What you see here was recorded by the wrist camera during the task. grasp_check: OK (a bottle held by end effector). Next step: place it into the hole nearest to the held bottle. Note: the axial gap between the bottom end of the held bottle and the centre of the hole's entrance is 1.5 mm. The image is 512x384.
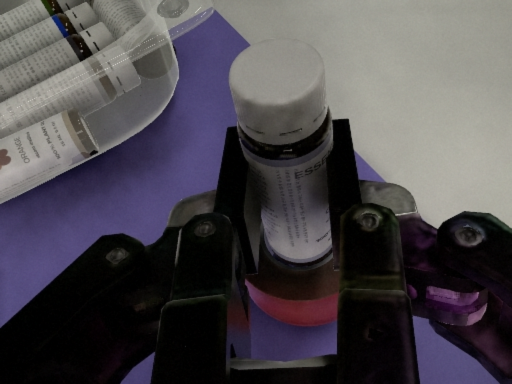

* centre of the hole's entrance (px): x=301, y=231
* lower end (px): x=302, y=236
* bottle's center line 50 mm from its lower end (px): x=287, y=145
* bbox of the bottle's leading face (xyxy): [268, 207, 336, 267]
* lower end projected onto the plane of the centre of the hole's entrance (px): x=302, y=238
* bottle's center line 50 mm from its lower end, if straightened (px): x=287, y=146

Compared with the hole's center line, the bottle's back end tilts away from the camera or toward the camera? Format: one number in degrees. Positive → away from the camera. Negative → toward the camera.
1

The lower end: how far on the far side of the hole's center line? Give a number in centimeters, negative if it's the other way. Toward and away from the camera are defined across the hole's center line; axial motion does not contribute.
-0.29
